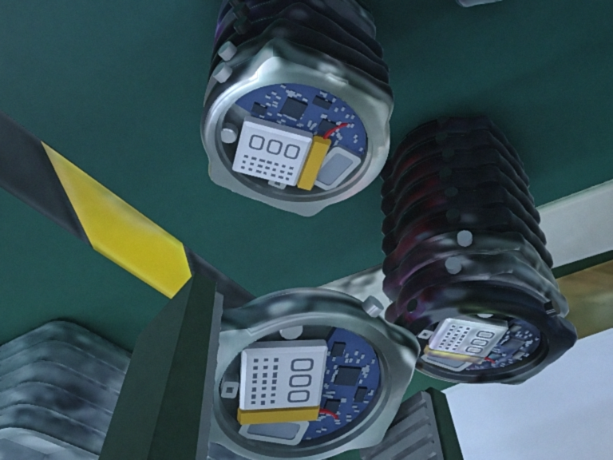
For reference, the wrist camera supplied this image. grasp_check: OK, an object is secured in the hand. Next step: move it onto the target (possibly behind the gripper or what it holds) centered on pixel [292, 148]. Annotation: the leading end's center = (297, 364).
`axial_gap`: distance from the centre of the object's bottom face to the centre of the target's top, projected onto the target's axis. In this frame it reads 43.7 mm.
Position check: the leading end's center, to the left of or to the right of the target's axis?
right
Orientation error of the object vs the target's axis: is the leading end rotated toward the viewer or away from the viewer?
away
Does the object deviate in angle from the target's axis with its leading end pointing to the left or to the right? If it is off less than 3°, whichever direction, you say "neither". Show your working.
Leading end at (297, 364)
10 mm back along its center line: (304, 397)
If it were straight, that would be at (292, 407)
The difference has a component of 10.2 px to the right
At about 4.78 px/mm, that's 10.2 / 4.78 = 2.1 mm
Its tail end leans asin(2.1 / 10) = 12° that way, so its leading end points to the left
Answer: left
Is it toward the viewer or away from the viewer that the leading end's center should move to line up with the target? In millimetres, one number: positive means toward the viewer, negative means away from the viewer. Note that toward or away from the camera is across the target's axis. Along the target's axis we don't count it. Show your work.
Leading end at (297, 364), target at (292, 148)
Gap along the axis ≈ 43.7 mm
Pushed straight on, it lands at (314, 215)
Its miss has a component of 63.2 px away from the viewer
Scale that way ≈ 2.75 px/mm
Offset = 63.2 / 2.75 = 23.0 mm
Answer: 23.0
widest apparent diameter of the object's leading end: 195 px
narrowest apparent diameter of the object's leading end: 144 px
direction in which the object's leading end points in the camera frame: [-0.16, -0.50, 0.85]
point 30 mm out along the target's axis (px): (276, 248)
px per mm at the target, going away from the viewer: 3.1
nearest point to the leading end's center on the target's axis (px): (267, 304)
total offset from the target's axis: 24.2 mm
